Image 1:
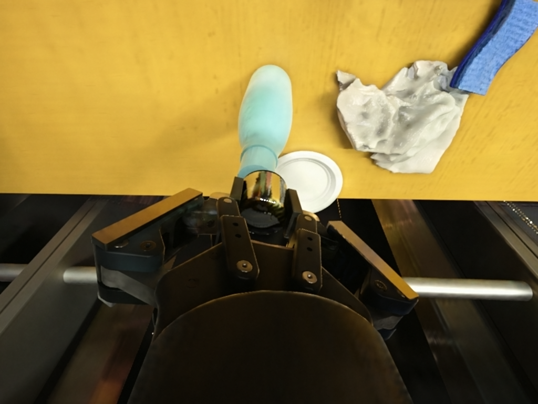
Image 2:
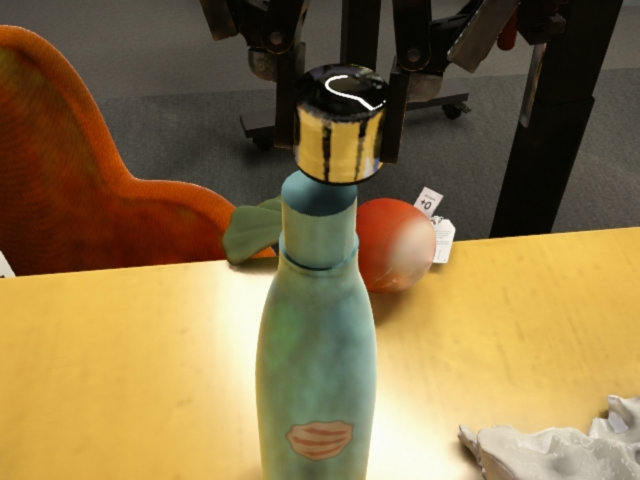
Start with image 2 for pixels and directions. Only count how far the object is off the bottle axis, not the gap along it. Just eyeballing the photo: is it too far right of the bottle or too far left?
It's too far right.
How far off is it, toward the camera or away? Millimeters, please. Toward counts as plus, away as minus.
-5 mm
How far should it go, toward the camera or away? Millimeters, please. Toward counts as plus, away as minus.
+5 mm
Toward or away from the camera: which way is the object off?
Away from the camera
